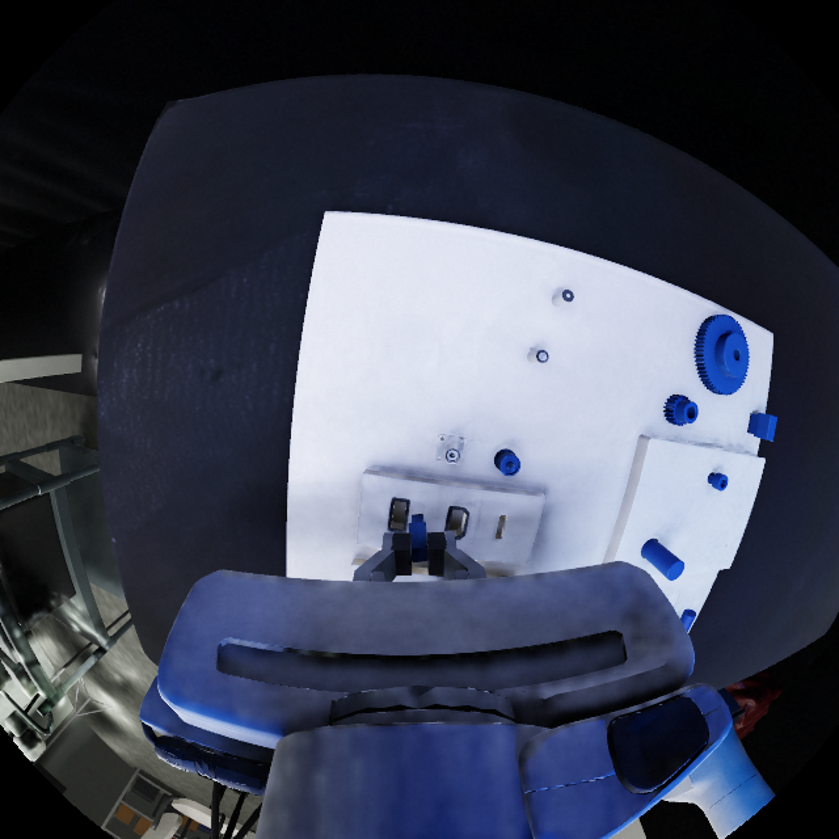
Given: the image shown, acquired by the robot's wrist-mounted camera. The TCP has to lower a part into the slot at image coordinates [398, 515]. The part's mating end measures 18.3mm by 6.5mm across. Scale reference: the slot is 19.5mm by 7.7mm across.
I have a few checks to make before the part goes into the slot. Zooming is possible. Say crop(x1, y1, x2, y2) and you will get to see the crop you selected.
crop(350, 450, 490, 590)
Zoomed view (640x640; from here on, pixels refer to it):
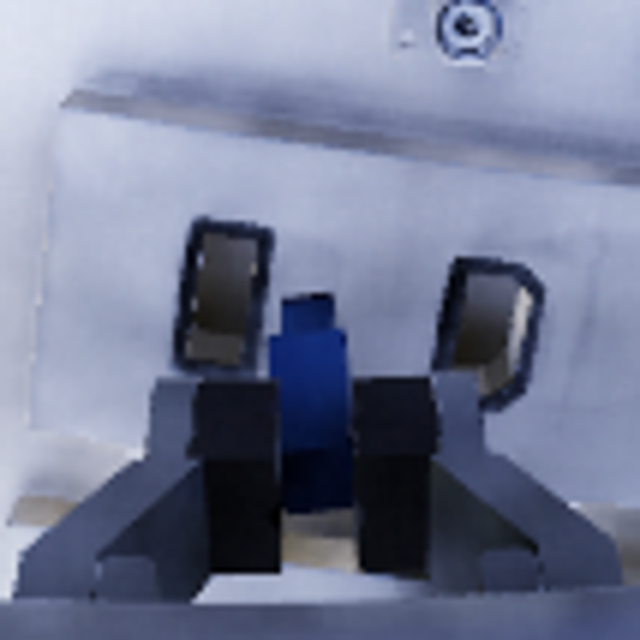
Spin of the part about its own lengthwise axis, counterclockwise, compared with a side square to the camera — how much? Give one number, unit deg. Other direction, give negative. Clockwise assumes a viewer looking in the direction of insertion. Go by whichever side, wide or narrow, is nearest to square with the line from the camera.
8.1
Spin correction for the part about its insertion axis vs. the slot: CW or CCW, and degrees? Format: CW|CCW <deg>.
CW 16.5
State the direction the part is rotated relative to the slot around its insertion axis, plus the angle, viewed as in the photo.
counterclockwise, 16.5°
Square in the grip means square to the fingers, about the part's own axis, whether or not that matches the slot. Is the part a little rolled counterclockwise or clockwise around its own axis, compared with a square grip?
counterclockwise
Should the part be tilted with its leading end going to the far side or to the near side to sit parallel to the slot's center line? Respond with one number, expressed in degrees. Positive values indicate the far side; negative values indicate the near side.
9.3
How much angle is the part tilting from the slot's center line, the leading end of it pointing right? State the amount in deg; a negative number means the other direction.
-1.2
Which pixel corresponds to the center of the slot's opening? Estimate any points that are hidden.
(221, 301)
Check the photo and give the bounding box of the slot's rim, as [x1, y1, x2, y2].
[185, 232, 259, 368]
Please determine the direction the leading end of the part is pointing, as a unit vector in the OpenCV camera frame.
[0.00, -0.30, 0.95]
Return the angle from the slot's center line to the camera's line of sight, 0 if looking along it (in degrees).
24.0°
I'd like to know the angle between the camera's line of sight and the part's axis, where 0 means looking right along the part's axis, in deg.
34.9°
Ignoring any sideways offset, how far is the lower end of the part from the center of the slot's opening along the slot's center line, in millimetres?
13.4 mm
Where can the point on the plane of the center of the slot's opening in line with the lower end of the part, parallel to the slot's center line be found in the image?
(318, 310)
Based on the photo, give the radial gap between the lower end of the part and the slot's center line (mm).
13.2 mm
